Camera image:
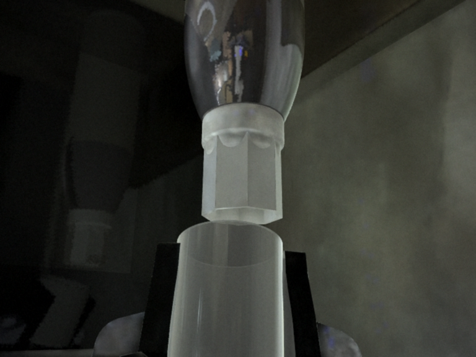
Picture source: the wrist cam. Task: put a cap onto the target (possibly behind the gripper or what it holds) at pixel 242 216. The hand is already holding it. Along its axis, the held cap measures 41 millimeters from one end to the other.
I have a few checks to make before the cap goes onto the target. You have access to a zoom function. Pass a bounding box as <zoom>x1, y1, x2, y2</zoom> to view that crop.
<zoom>90, 67, 380, 357</zoom>
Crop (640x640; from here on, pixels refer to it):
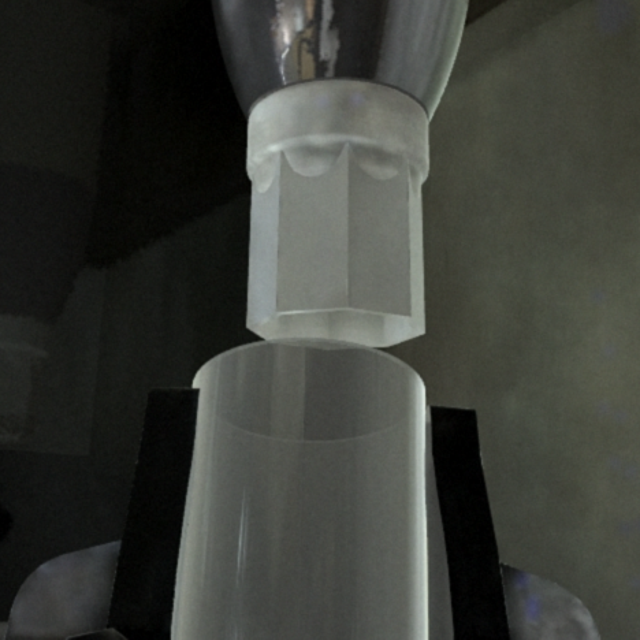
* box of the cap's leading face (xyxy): [192, 337, 425, 443]
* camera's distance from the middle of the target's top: 15.7 cm
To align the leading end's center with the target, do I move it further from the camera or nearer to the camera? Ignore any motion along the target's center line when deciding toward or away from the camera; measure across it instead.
further
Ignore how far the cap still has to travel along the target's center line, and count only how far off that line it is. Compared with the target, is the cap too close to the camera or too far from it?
Too close
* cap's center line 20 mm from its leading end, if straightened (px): (306, 531)
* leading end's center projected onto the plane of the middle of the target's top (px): (310, 316)
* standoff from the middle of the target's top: 12.7 mm
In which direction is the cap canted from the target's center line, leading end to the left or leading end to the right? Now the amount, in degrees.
right, 1 degree
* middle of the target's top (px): (335, 330)
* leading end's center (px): (308, 395)
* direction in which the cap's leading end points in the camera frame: [0.02, -0.81, 0.58]
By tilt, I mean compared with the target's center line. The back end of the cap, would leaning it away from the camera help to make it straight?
Yes
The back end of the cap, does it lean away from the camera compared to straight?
No
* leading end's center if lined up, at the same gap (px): (335, 405)
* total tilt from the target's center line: 17 degrees
